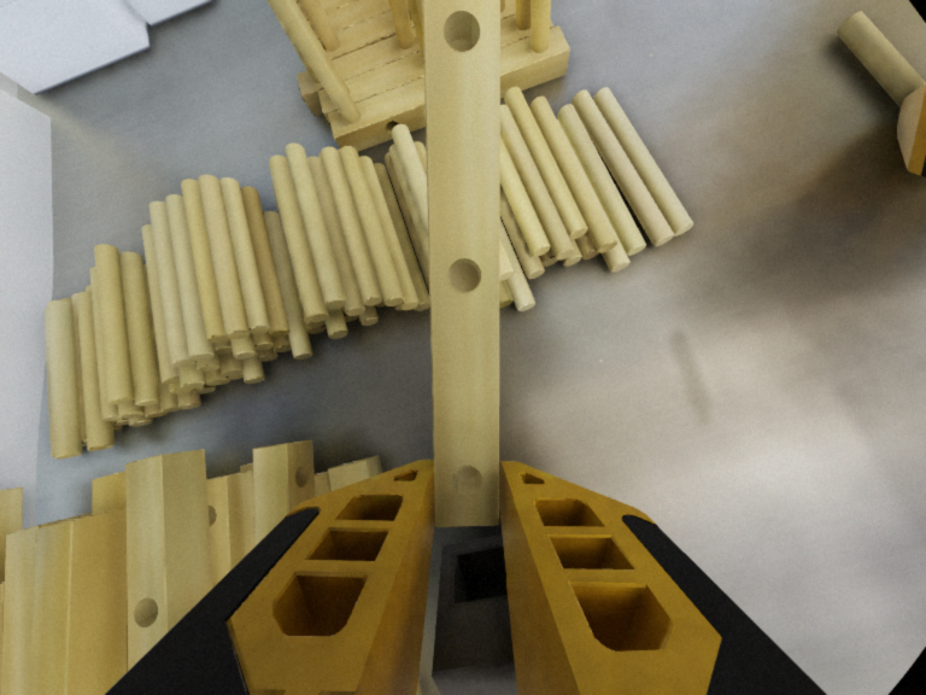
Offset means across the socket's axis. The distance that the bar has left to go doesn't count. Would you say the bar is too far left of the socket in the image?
No

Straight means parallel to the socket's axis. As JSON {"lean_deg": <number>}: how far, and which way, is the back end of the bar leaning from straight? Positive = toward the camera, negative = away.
{"lean_deg": -7}

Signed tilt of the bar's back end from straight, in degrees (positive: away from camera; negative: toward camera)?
+7°

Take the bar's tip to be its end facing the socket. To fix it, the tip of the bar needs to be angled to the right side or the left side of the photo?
It needs to be angled to the right side.

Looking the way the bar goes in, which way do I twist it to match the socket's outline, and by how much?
Clockwise, 4°

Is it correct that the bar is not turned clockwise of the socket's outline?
Yes

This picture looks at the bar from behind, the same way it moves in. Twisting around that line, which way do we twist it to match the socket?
Clockwise.

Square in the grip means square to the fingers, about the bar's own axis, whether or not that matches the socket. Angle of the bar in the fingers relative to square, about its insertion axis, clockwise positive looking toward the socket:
-2°

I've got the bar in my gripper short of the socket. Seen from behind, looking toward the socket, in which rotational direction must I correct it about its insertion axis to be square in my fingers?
Clockwise

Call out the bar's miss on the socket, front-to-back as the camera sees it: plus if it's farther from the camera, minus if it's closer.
+2.4 mm

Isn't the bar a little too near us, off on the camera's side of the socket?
No

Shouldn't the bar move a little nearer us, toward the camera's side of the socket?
Yes
